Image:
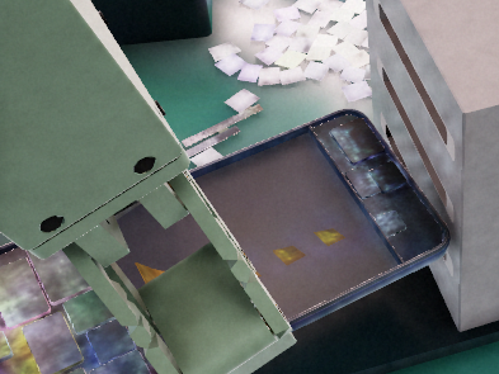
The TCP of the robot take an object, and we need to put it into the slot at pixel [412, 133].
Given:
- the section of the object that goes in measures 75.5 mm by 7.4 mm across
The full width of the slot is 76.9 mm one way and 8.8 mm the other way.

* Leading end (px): [406, 172]
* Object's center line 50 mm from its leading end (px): [292, 223]
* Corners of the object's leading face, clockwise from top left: [363, 107], [454, 231], [451, 242], [362, 118]
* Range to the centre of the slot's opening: 39.8 cm
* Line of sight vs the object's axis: 67°
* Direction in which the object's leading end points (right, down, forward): [0.84, -0.37, 0.39]
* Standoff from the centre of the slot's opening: 7.9 mm
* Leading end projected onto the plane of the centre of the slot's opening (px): [425, 167]
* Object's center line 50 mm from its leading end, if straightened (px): [281, 206]
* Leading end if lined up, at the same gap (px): [393, 138]
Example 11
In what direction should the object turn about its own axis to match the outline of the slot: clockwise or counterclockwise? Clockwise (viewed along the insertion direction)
Counterclockwise
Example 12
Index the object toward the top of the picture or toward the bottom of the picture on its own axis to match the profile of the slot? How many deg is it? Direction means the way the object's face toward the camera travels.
Up, 10°
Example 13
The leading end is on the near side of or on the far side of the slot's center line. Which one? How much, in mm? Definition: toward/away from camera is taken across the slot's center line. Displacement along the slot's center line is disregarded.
Unclear from this view: somewhere between 13.0 mm to the near side and 3.0 mm to the near side. I'd look again from closer, or from another side.
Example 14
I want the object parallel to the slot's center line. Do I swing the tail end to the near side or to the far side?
Far side
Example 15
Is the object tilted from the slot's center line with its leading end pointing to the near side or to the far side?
Far side
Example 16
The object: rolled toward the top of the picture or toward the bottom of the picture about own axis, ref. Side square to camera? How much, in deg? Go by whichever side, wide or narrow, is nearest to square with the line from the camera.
Up, 29°
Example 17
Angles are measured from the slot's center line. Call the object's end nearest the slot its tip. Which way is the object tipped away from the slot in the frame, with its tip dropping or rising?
rising
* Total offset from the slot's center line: 15.7 mm
